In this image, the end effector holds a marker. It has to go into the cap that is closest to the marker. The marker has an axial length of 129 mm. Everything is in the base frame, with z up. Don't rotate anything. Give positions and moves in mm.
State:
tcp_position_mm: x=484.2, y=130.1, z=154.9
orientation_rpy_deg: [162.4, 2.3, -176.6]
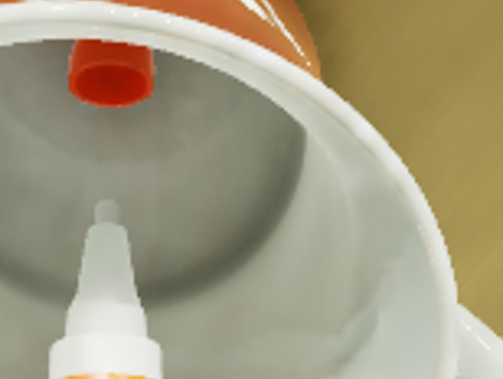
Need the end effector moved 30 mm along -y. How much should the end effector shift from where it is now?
x=0.0, y=-30.0, z=0.0
